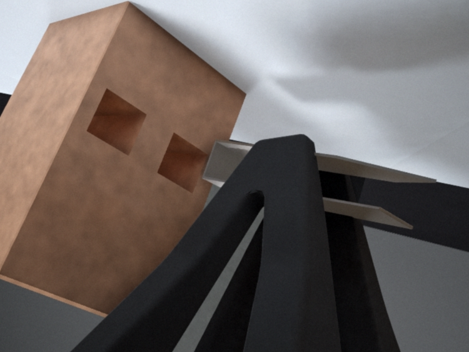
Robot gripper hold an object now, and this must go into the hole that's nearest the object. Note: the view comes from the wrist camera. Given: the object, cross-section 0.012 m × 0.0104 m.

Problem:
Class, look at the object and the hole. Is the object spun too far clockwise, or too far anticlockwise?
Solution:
anticlockwise
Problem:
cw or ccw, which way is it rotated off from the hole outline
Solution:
ccw
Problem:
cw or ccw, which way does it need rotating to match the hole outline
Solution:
cw
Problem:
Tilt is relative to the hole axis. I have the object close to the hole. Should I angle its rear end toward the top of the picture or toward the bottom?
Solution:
Top
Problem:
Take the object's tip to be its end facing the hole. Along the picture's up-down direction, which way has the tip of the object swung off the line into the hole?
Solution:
Upward
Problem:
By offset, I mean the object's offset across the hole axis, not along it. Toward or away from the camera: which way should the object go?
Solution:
Toward the camera
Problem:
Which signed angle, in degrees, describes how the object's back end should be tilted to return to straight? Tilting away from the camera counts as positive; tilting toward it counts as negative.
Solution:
+2.1°
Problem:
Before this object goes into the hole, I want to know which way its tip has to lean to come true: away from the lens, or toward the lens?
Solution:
Toward the lens
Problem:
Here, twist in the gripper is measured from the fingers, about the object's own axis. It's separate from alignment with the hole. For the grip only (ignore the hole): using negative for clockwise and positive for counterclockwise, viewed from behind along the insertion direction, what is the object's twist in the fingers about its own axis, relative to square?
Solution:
6.6°
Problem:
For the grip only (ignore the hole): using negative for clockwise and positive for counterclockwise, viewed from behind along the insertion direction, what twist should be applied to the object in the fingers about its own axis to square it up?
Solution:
-6.6°
